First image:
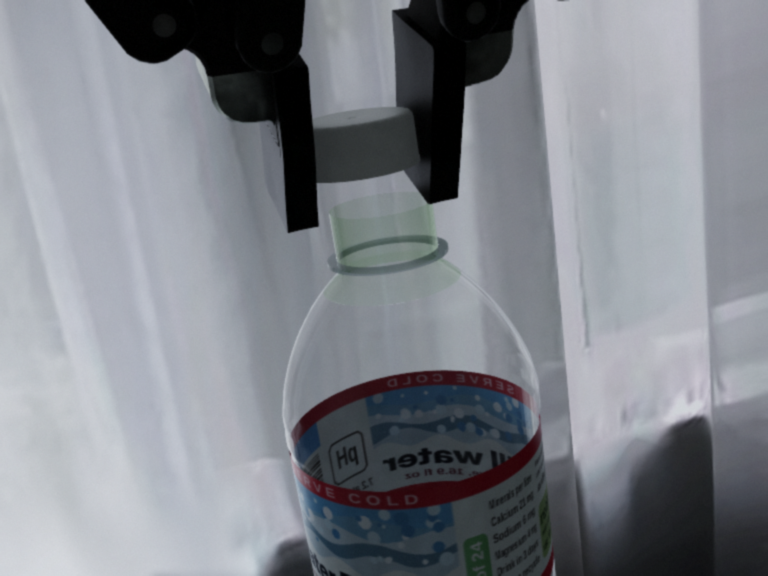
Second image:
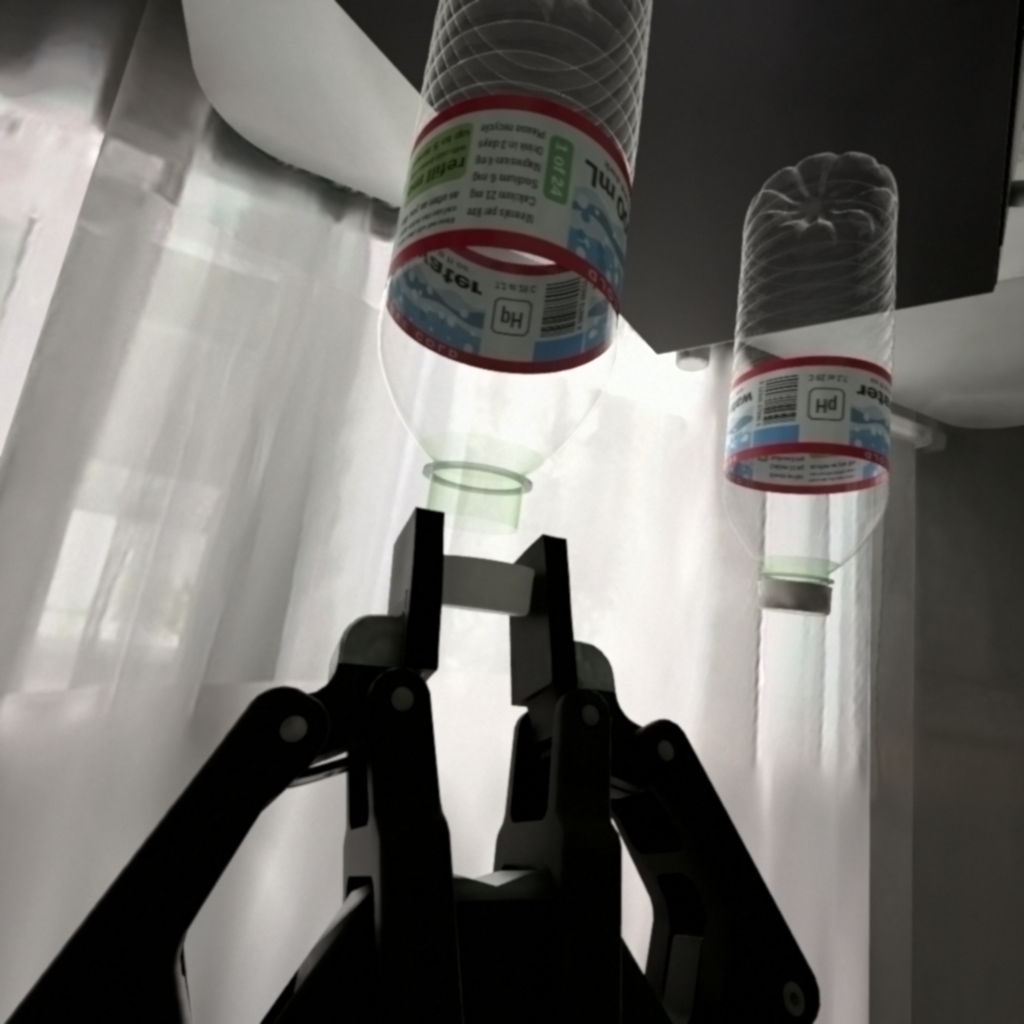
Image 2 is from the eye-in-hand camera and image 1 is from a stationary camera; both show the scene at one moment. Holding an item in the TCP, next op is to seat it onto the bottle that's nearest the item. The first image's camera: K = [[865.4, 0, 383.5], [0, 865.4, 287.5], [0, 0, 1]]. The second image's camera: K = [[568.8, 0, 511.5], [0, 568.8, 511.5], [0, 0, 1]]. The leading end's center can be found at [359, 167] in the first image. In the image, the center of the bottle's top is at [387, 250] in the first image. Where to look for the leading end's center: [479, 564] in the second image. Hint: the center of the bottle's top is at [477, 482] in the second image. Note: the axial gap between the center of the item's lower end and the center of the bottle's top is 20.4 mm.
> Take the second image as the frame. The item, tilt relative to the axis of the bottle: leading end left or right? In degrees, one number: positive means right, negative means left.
-0.7
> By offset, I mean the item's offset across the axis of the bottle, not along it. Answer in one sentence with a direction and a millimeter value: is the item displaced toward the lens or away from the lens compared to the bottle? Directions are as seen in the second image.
It is displaced 0.7 mm away from the lens.
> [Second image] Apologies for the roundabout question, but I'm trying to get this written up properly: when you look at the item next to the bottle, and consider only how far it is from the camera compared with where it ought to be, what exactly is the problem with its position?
It's too far from the camera
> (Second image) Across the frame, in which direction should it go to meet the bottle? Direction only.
left
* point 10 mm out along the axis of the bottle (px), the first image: [381, 208]
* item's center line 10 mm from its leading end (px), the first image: [352, 122]
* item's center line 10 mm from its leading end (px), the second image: [473, 604]
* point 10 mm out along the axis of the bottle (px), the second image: [471, 521]
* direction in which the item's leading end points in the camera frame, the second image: [0.12, -0.97, 0.21]
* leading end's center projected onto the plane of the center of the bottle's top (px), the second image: [491, 485]
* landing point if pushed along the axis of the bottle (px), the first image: [372, 254]
